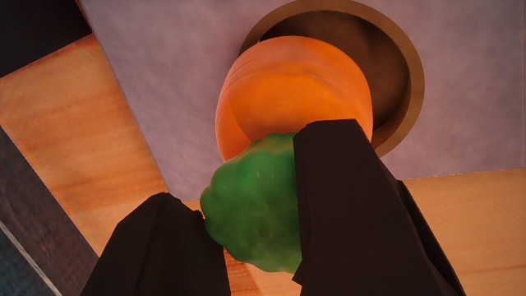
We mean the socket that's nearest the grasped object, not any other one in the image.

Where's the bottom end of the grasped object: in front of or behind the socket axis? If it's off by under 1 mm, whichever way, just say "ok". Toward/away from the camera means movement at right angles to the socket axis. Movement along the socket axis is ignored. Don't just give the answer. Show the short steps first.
Leading end at (295, 102), socket at (324, 92)
Gap along the axis ≈ 3.3 mm
Pushed straight in, it lands at (297, 97)
Its miss has a component of 11.7 px away from the viewer
Scale that way ≈ 3.48 px/mm
Offset = 11.7 / 3.48 = 3.4 mm
Answer: Behind
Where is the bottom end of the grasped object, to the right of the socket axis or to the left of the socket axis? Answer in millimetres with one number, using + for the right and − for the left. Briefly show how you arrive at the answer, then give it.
Leading end at (295, 102), socket at (324, 92)
Gap along the axis ≈ 3.3 mm
Pushed straight in, it lands at (297, 97)
Its miss has a component of 24.9 px to the left
Scale that way ≈ 3.89 px/mm
Offset = 24.9 / 3.89 = 6.4 mm
Answer: -6.4
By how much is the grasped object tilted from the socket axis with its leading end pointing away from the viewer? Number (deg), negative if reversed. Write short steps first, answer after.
If it were straight, the grasped object would be seen about 29° from end-on
It's seen about 33° from end-on
Its rear end leans 33 - 29 = 4° away from the viewer, so its leading end points toward the viewer
Answer: -4
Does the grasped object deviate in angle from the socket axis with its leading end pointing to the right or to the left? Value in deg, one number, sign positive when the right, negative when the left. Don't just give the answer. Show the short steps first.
Leading end at (295, 102)
30 mm back along its center line: (283, 181)
If it were straight, that would be at (272, 170)
The difference has a component of 13.2 px to the right
At about 4.93 px/mm, that's 13.2 / 4.93 = 2.7 mm
Its rear end leans asin(2.7 / 30) = 5° that way, so its leading end points to the left
Answer: -5
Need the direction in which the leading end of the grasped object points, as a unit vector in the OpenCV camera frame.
[0.13, -0.61, 0.78]
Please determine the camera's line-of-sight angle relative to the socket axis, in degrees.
26 degrees
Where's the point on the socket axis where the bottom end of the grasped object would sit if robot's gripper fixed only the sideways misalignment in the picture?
(322, 98)
